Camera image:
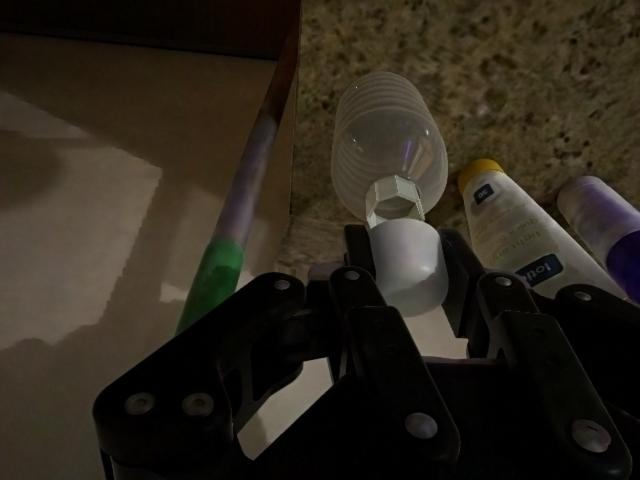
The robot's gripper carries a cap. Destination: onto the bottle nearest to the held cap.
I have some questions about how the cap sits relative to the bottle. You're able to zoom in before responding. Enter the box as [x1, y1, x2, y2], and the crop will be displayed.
[300, 130, 490, 320]
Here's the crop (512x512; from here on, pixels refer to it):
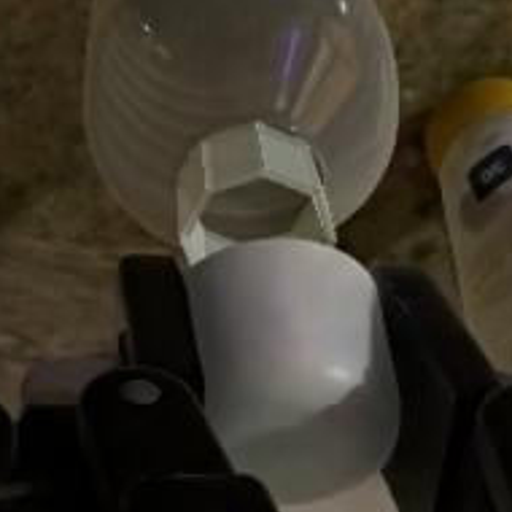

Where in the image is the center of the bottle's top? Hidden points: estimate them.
[257, 239]

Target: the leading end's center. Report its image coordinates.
[269, 316]

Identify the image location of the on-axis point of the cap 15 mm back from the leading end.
[282, 404]

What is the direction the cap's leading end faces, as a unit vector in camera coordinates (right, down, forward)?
[0.01, -0.70, 0.71]

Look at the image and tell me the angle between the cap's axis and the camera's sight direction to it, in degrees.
46.3

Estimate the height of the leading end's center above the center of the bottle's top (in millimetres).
26.1

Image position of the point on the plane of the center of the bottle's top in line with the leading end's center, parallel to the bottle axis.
[256, 229]

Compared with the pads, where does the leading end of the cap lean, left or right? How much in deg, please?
0.1° left

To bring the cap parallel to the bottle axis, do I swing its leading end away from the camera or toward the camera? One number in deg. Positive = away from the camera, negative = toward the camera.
+16.1

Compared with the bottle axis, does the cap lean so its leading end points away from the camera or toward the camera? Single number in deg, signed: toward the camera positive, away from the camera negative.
+16.1

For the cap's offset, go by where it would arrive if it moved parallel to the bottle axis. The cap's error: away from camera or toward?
Toward the camera.

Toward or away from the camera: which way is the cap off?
Toward the camera
